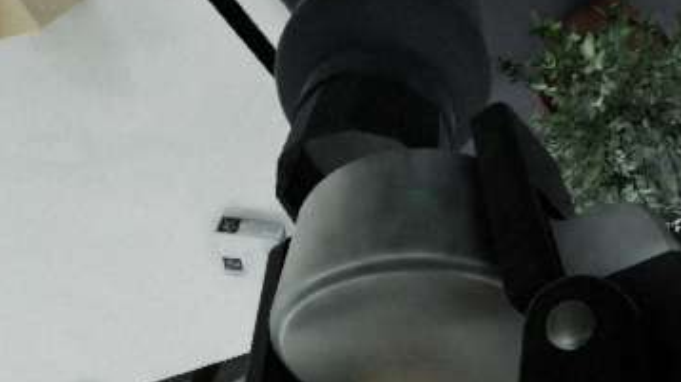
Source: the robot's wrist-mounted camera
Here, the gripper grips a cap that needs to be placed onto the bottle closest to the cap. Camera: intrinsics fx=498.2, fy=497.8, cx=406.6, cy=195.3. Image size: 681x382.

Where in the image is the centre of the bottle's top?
(361, 196)
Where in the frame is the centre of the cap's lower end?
(422, 247)
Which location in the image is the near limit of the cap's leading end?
(443, 148)
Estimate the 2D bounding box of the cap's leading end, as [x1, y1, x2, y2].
[297, 147, 551, 318]
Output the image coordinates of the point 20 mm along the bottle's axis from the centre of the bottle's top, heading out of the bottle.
(349, 257)
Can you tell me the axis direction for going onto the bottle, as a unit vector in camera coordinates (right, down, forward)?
[0.07, -0.67, 0.74]
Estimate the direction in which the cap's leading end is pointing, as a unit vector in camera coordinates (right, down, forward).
[0.05, -0.68, 0.73]
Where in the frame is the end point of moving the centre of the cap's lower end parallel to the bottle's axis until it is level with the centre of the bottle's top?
(426, 169)
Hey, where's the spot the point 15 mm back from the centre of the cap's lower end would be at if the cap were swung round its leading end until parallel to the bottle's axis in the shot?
(418, 310)
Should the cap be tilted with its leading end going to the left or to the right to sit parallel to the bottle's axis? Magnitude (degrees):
right, 1°
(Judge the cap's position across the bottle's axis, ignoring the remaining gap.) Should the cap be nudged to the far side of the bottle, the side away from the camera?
Yes
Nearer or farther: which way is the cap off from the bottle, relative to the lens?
Nearer
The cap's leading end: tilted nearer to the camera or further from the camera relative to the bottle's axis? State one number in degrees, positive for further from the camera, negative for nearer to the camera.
-1
